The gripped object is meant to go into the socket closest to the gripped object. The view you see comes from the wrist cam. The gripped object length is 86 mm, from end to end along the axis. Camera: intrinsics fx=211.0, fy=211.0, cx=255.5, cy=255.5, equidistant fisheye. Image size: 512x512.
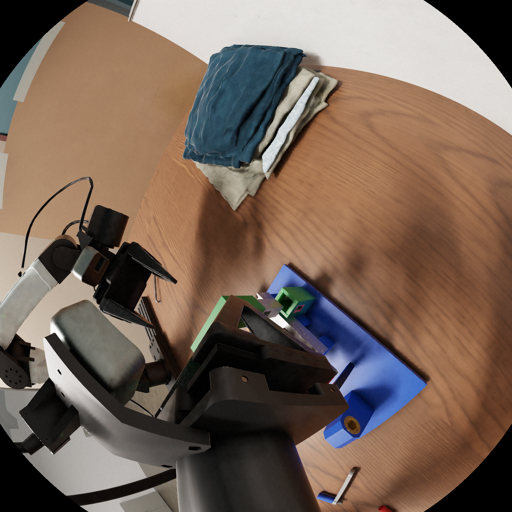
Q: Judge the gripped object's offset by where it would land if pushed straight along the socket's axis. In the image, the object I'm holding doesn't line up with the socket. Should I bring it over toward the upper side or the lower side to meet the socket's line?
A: upper

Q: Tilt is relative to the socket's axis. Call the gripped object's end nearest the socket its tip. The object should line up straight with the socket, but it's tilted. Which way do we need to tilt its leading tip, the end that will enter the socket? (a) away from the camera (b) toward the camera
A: b

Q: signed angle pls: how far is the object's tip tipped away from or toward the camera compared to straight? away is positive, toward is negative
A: +5°
